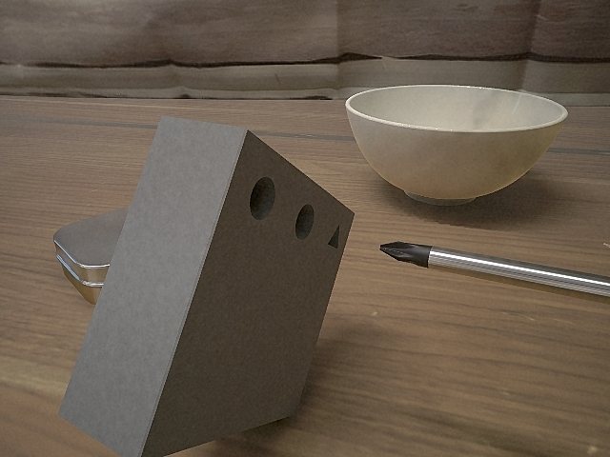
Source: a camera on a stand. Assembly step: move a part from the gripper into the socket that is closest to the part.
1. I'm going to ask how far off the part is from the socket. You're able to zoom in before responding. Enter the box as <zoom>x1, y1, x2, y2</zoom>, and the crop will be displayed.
<zoom>250, 160, 490, 400</zoom>
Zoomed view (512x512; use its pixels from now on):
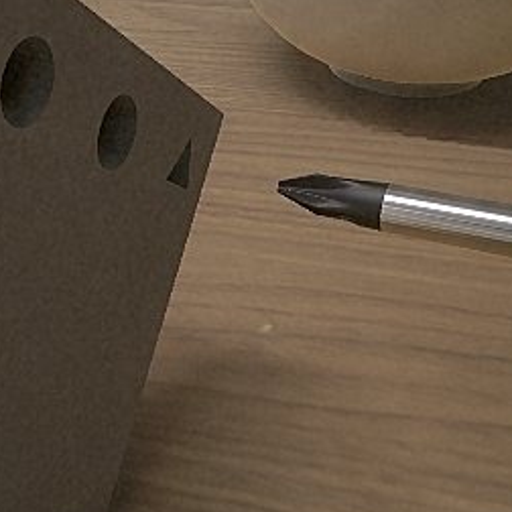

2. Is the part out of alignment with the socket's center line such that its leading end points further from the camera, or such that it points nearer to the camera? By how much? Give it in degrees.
Further, 1°

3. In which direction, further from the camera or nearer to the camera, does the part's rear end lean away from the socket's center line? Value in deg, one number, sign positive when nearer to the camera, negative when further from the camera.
1

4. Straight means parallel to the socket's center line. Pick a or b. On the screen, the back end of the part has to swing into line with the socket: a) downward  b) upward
a

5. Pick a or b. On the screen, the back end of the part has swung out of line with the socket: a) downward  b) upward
b

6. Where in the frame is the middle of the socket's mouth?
(117, 132)

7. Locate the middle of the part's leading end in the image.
(279, 187)

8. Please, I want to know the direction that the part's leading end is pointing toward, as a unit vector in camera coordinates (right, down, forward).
[-0.86, -0.16, 0.48]

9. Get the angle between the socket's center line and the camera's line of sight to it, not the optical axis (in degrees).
63°

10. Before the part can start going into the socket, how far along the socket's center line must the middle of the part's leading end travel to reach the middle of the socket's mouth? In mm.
23.9 mm
